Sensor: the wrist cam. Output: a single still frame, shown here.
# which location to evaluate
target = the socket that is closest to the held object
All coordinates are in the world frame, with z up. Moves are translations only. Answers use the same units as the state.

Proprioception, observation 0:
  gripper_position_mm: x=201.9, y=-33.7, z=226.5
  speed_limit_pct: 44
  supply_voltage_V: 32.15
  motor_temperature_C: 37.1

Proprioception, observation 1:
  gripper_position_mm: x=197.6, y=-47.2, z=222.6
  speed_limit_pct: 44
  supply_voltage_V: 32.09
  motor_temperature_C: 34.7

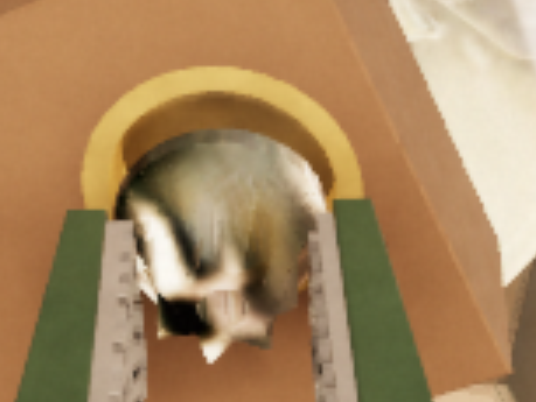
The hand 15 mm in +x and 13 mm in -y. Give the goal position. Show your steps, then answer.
Now at x=197.6, y=-47.2, z=222.6
Move by x=15.0, y=-13.0, z=0.0
x: 197.6 + 15.0 = 212.6
y: -47.2 - 13.0 = -60.2
z: 222.6 + 0.0 = 222.6
Final answer: x=212.6, y=-60.2, z=222.6
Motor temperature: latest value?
34.7 C
